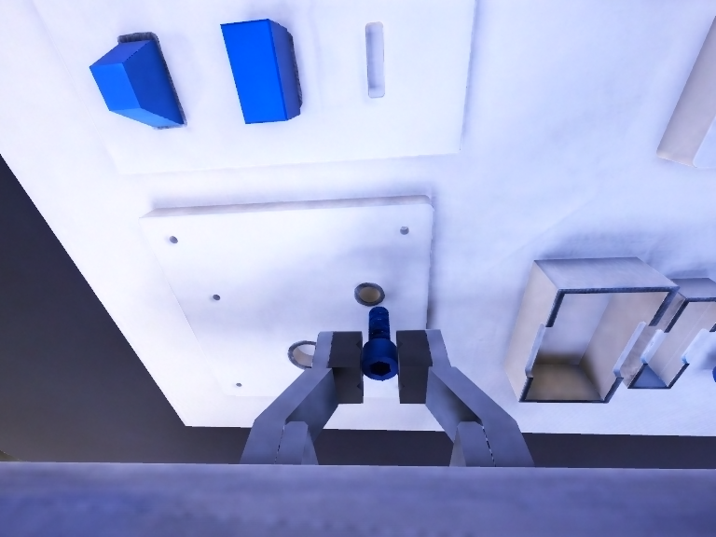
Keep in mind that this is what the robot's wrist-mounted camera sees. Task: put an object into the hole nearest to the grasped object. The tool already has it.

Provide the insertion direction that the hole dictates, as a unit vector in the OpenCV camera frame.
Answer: [0.06, -0.54, 0.84]

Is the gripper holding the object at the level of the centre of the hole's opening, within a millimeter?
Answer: No

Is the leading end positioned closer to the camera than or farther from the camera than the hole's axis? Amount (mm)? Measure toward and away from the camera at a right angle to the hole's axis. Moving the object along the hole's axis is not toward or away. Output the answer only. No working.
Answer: Farther, 4 mm

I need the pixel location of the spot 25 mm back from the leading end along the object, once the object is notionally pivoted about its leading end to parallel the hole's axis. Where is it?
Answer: (378, 362)

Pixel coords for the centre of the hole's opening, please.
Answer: (369, 295)

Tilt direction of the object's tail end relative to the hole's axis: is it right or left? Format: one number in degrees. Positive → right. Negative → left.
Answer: +1

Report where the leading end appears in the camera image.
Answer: (378, 313)

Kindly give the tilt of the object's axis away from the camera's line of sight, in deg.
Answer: 40 degrees

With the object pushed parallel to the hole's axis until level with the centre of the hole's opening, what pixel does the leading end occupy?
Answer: (378, 302)

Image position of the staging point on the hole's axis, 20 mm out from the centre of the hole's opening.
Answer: (367, 328)

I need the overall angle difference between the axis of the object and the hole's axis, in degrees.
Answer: 1 degree
